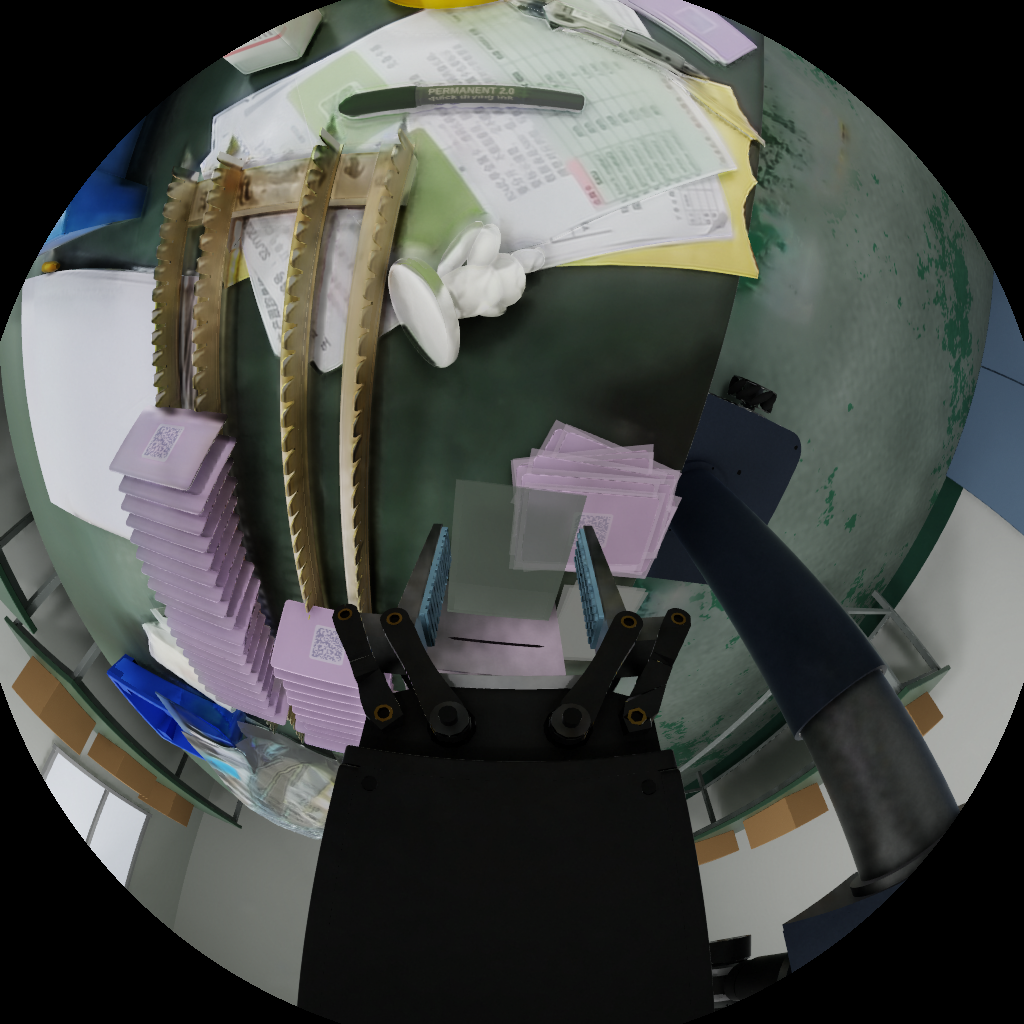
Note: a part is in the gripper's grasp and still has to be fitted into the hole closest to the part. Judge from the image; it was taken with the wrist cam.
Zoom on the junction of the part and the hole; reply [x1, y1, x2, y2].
[350, 450, 610, 710]
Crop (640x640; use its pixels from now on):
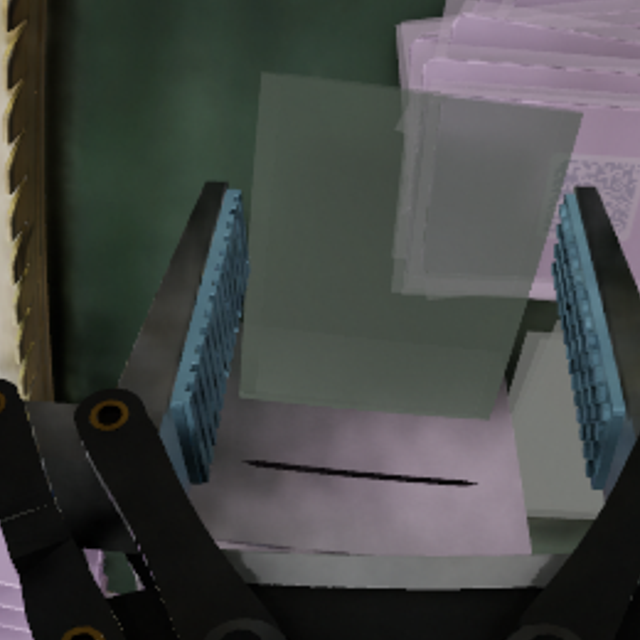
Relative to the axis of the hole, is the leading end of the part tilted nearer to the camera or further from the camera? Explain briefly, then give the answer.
Leading end at x=365, y=410
50 mm back along its center line: x=394, y=257
If it were straight, that would be at x=396, y=252
The difference has a component of 5.8 px nearer to the camera
At about 2.67 px/mm, that's 5.8 / 2.67 = 2.2 mm
Its tail end leans asin(2.2 / 50) = 3° that way, so its leading end points further from the camera
Final answer: Further
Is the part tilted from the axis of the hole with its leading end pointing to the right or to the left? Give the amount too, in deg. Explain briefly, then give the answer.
Leading end at x=365, y=410
50 mm back along its center line: x=394, y=257
If it were straight, that would be at x=396, y=252
The difference has a component of 0.6 px to the left
At about 4.6 px/mm, that's 0.6 / 4.6 = 0.1 mm
Its tail end leans asin(0.1 / 50) = 0° that way
Final answer: 0°
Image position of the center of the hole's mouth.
x=361, y=474
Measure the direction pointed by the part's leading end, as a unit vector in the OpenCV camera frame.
[-0.15, 0.84, 0.52]
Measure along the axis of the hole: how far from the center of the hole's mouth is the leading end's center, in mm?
25.0 mm
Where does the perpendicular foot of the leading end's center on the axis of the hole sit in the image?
x=374, y=412
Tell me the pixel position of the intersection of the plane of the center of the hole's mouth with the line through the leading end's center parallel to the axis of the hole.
x=353, y=473
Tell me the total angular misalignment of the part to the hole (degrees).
2
